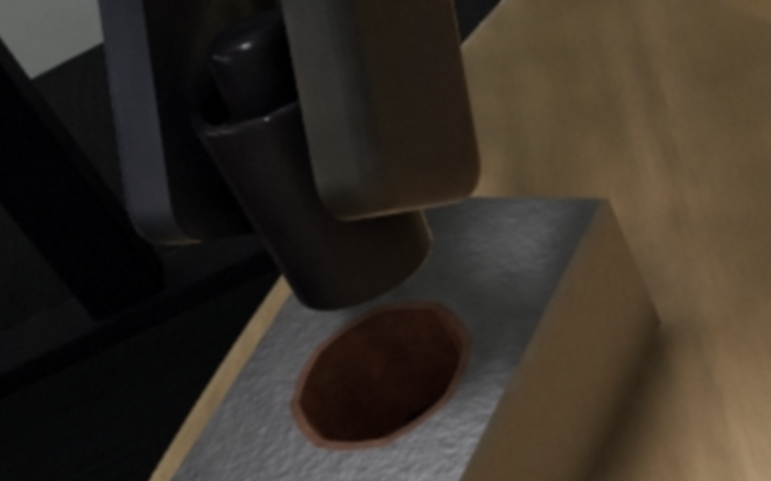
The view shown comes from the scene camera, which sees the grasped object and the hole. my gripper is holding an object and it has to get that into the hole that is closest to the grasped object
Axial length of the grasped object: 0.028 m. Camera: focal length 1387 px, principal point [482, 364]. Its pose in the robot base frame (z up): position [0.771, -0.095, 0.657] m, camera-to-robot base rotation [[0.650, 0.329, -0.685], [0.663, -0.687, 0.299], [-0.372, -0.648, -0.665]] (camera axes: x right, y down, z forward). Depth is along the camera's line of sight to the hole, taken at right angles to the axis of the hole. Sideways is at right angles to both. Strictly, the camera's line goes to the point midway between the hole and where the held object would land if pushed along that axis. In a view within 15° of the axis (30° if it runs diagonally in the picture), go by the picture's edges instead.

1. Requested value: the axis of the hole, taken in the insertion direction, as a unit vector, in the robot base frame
[0.00, 0.00, -1.00]

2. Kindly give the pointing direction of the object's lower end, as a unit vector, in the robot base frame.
[0.12, -0.14, -0.98]

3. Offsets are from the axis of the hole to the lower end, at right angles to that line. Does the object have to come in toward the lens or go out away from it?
out

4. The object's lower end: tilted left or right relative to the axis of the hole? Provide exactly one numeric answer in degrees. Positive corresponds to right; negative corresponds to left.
-5

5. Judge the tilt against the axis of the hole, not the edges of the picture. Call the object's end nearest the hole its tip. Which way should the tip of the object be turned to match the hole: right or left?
Right

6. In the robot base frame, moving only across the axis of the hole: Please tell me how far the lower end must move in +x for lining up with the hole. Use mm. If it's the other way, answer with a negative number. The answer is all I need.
-3.8

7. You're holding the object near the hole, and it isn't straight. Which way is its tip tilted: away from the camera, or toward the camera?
toward

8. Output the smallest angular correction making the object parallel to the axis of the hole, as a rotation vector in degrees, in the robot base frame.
[8, 7, 0]

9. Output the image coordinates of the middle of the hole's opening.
[379, 372]

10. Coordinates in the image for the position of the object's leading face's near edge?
[385, 296]

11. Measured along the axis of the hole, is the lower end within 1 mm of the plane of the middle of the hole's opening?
no

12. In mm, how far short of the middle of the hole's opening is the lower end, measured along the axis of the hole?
15.2 mm

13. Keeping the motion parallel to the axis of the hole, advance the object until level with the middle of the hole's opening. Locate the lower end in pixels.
[422, 361]
